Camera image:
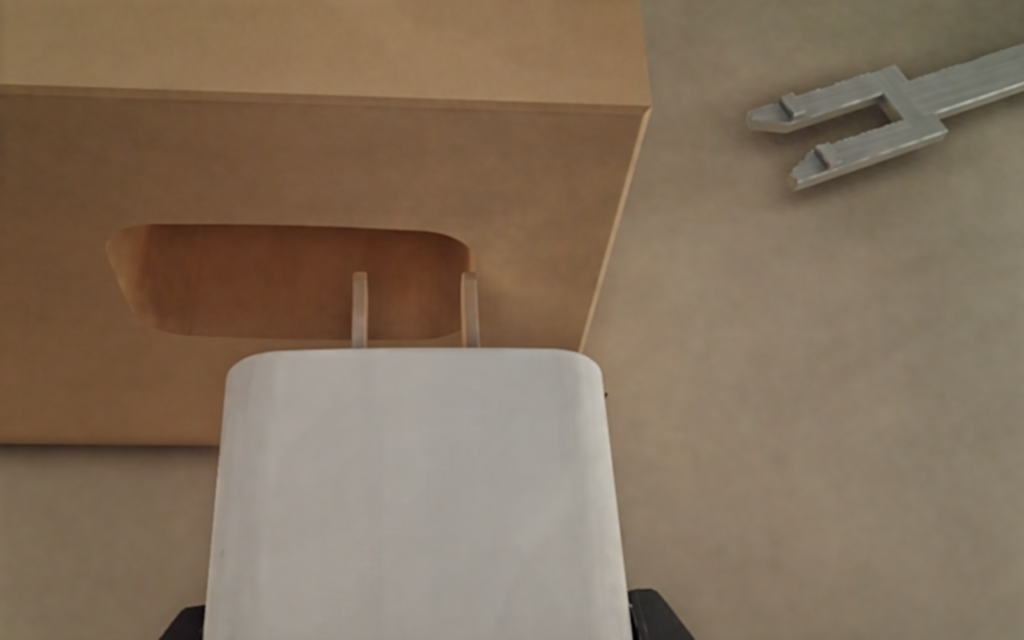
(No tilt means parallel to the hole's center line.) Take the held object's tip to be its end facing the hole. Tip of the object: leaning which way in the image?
Left

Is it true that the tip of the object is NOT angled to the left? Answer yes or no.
no

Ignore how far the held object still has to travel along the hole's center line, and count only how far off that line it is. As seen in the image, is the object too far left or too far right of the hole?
Too far right

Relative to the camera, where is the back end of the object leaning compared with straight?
Toward the camera

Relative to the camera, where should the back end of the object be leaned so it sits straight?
Away from the camera

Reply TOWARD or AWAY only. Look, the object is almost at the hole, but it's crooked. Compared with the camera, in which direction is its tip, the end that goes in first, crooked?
AWAY

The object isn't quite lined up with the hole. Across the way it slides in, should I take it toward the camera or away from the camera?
away

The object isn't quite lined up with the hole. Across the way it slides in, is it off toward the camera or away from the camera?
toward
